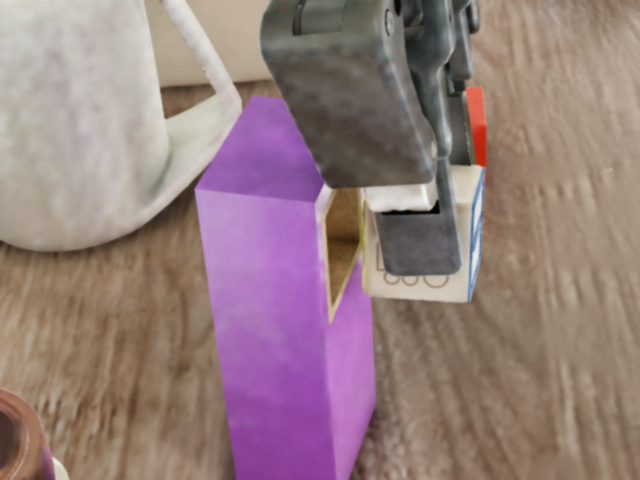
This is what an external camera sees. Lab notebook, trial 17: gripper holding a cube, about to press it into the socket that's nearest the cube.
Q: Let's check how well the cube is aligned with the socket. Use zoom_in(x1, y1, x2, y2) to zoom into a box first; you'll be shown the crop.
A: zoom_in(300, 80, 560, 340)
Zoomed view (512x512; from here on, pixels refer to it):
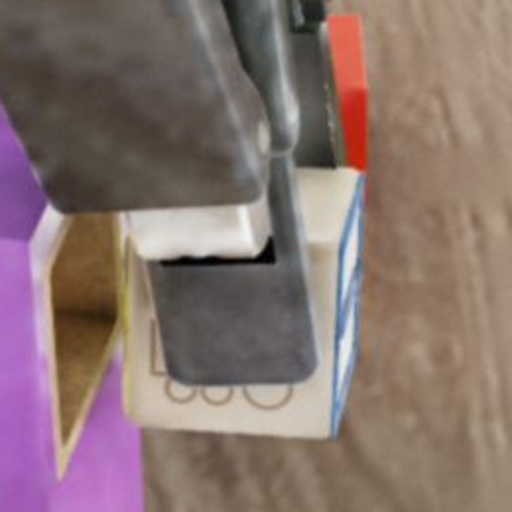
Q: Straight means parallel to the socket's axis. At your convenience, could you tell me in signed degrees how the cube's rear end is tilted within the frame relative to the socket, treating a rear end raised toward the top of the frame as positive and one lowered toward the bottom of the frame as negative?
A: +2°
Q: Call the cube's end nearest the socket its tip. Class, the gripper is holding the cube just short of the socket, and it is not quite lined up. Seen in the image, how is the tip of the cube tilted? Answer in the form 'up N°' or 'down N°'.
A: down 2°
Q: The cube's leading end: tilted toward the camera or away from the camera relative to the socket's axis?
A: toward
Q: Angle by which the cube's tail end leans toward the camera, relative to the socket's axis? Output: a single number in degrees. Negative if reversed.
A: -3
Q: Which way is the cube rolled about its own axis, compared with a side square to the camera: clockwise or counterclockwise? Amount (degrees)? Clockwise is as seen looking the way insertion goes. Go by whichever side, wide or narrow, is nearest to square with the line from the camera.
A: 23° counterclockwise
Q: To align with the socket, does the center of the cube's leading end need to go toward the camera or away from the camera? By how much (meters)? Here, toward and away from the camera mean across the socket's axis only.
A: 0.0186 m toward
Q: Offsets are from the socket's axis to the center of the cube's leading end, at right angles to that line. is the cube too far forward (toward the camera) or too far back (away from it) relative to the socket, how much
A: too far back, 18.6 mm
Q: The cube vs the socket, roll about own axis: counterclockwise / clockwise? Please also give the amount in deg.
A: 14° clockwise
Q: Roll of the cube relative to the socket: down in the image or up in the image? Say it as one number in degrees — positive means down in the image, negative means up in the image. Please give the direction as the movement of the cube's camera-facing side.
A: -14
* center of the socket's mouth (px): [85, 296]
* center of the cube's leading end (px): [140, 290]
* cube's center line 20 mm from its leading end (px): [277, 301]
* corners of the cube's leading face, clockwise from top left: [159, 158], [156, 347], [121, 427], [122, 227]
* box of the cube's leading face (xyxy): [121, 158, 159, 427]
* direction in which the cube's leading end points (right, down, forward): [-0.98, -0.08, 0.20]
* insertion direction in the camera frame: [-0.96, -0.12, 0.26]
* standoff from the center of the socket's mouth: 0.0035 m
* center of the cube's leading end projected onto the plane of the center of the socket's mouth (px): [117, 287]
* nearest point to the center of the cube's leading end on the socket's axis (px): [109, 299]
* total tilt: 4°
